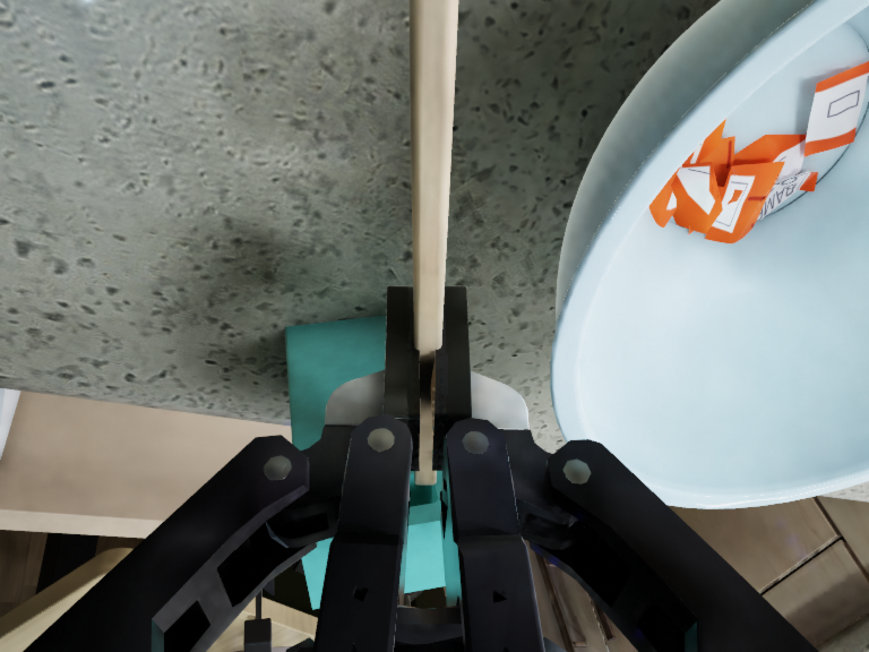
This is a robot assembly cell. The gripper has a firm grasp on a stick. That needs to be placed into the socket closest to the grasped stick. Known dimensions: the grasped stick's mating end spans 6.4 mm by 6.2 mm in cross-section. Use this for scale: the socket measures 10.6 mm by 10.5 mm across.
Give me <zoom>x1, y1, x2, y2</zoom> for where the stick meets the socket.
<zoom>350, 410, 480, 540</zoom>
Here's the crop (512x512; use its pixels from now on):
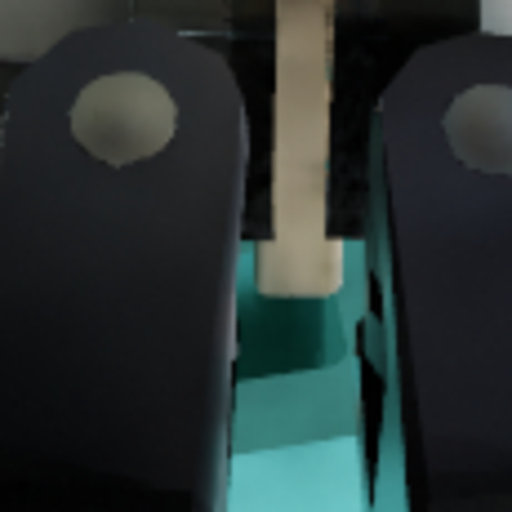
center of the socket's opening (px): [266, 312]
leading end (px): [297, 259]
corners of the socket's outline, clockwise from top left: [183, 262], [323, 241], [351, 363], [206, 386]
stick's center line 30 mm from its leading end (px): [301, 41]
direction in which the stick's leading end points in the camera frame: [-0.02, 0.63, 0.78]
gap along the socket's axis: 4.6 mm
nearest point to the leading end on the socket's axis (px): [266, 276]
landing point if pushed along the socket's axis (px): [296, 295]
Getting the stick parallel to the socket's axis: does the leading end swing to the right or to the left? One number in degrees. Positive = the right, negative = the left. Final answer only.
0
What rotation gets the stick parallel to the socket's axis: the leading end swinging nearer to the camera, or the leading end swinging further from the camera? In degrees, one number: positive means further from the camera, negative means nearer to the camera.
-7
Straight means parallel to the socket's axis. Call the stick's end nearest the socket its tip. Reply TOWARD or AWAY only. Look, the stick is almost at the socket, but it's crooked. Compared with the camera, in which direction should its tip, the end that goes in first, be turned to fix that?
TOWARD
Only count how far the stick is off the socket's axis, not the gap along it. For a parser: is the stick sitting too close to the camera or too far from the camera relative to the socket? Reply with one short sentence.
It is too far from the camera.
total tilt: 7 degrees
